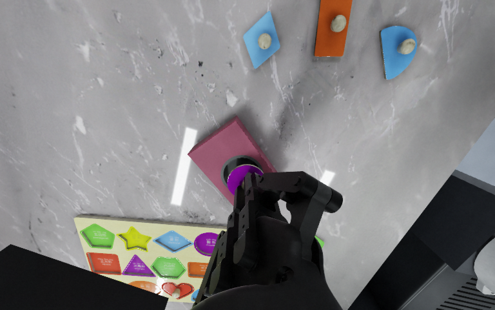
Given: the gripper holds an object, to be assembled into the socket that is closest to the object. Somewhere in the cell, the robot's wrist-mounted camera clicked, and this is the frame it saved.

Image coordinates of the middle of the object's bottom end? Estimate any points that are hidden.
(246, 181)
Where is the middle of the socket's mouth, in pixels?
(242, 175)
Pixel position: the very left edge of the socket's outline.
(223, 174)
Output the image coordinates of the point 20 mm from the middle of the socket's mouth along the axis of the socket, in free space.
(241, 184)
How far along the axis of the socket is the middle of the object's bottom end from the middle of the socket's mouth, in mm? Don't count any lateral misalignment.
10.4 mm
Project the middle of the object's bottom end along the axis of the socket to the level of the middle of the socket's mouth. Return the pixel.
(246, 176)
